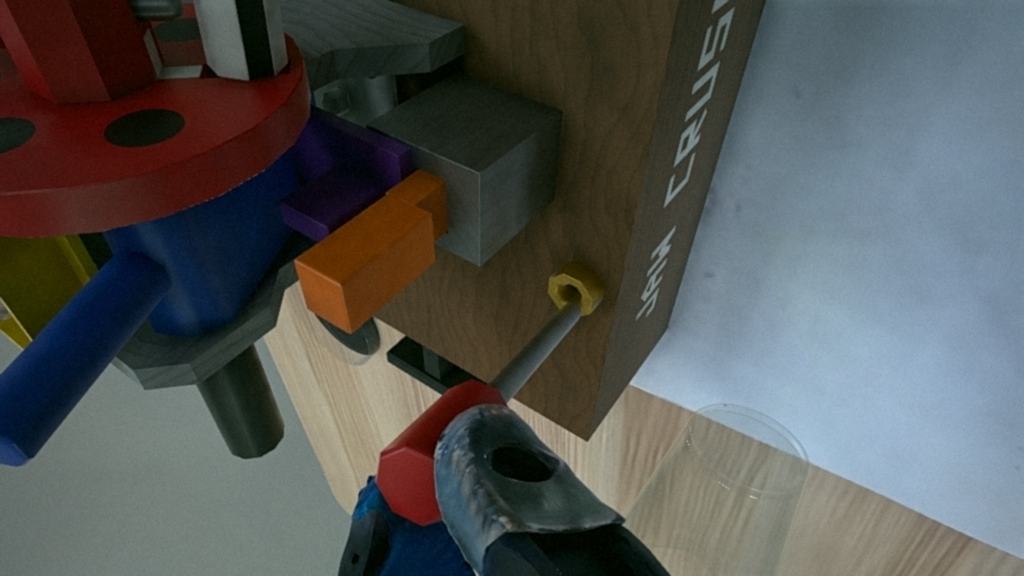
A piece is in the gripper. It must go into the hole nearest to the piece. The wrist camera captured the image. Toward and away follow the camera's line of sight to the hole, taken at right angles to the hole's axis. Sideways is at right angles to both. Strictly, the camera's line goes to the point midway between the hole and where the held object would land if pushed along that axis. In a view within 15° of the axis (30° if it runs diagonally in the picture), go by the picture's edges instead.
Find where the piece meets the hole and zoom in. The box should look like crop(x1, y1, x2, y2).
crop(500, 250, 620, 370)
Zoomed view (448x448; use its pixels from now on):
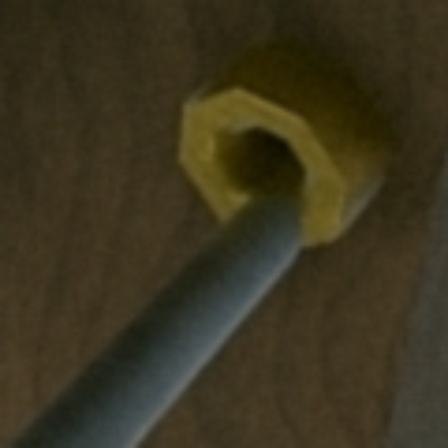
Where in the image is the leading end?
(290, 206)
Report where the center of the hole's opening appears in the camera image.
(259, 172)
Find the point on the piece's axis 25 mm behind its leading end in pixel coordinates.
(197, 309)
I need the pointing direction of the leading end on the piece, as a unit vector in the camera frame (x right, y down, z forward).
[0.37, -0.28, 0.89]
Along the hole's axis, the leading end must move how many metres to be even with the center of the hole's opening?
0.003 m
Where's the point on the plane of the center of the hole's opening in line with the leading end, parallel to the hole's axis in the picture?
(307, 186)
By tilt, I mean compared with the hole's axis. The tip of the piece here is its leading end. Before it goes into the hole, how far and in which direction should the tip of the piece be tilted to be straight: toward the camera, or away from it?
25.9° toward the camera
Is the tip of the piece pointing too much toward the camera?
No
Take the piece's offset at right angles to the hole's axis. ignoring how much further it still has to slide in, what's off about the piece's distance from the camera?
it's too close
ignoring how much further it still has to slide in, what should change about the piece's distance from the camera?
make it farther
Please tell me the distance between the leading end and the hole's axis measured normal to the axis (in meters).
0.005
